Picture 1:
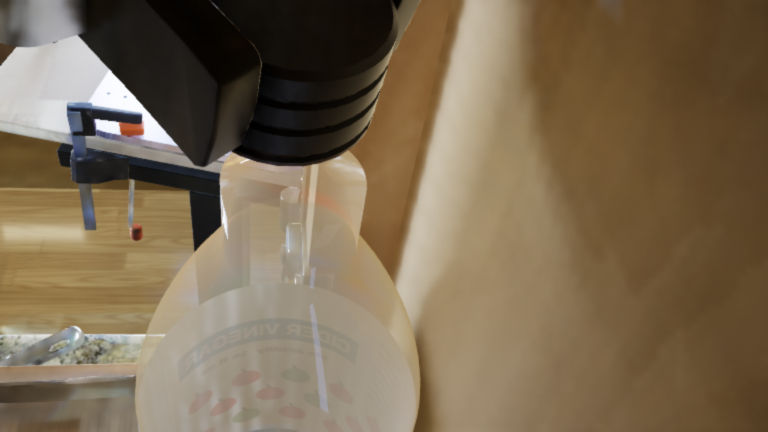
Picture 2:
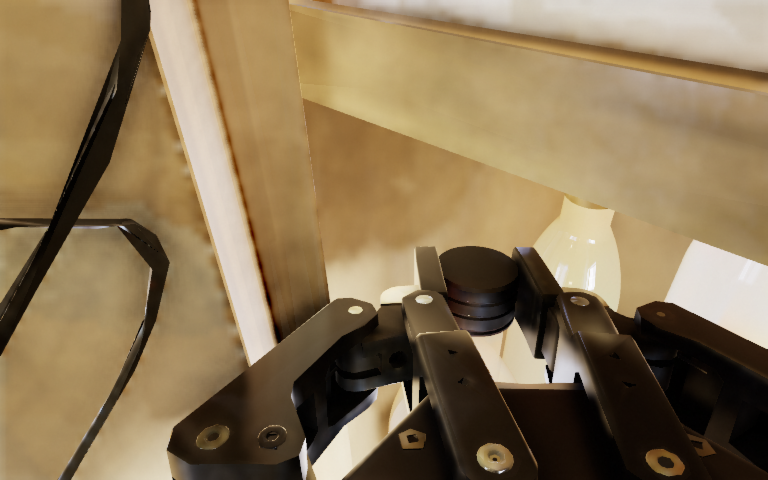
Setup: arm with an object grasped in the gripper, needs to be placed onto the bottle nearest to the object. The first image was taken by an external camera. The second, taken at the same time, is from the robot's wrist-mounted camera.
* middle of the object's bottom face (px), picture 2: (472, 310)
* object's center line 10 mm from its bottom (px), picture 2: (474, 287)
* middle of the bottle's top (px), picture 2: (470, 328)
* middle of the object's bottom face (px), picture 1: (281, 94)
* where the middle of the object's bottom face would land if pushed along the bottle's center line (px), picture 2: (468, 338)
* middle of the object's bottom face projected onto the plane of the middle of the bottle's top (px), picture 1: (279, 161)
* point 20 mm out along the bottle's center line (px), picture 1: (300, 87)
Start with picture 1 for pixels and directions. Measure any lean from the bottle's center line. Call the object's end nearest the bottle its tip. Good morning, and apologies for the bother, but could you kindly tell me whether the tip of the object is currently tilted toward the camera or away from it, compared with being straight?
Away
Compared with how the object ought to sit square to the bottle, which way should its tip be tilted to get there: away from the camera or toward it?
Toward it
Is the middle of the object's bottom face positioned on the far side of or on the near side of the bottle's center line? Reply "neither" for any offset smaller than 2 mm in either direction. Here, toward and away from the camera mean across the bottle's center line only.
far side
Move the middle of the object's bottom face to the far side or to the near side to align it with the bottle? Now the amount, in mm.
near side, 4.2 mm
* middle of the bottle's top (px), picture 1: (294, 179)
